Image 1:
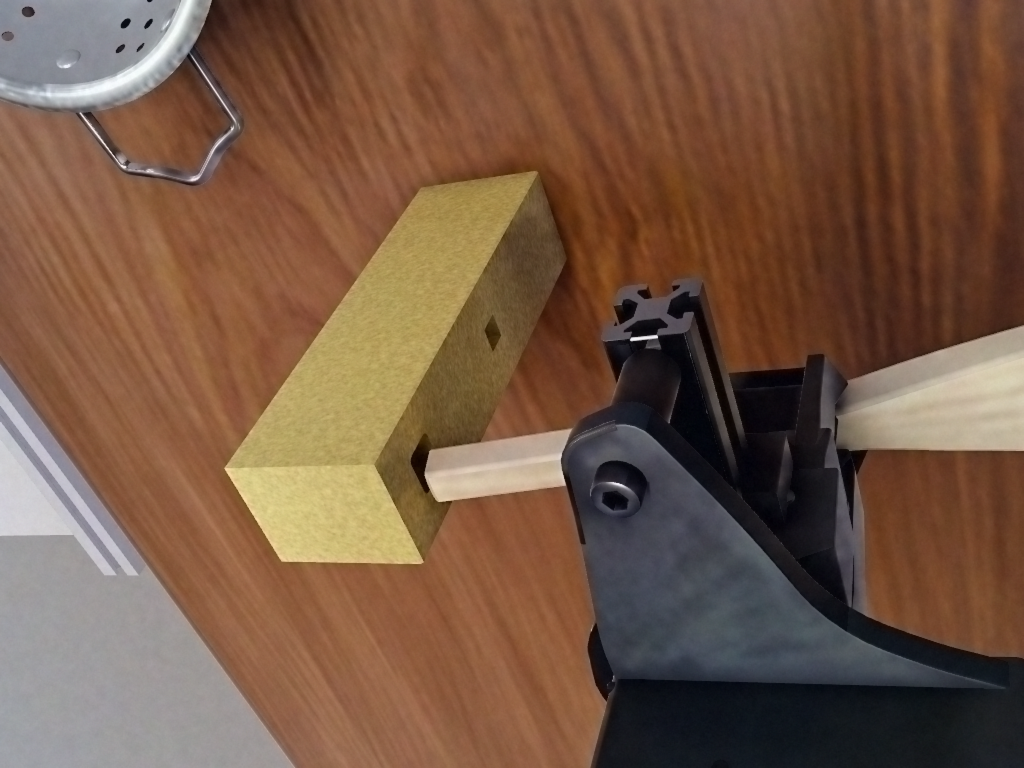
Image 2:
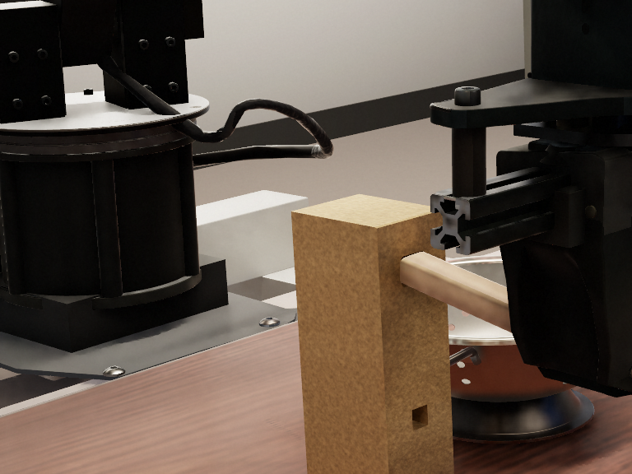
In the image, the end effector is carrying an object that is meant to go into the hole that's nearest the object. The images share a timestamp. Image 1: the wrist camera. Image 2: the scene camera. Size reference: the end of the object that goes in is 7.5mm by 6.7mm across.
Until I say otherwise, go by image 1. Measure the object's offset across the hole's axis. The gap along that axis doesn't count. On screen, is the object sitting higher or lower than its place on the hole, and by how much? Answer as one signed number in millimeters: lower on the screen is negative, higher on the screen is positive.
-2.2 mm
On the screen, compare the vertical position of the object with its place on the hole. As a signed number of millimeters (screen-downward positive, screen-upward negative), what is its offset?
+2.2 mm
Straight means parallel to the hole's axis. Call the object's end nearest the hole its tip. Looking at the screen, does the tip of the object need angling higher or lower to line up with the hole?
Higher
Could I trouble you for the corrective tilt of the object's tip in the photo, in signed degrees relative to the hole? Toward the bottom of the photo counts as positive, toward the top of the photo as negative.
-6°
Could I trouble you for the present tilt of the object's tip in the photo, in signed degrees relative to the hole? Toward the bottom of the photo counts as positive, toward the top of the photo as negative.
+6°
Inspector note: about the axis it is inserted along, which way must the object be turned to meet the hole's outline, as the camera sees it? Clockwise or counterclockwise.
clockwise
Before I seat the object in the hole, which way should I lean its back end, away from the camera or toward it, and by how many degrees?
Toward the camera, by 7 degrees.
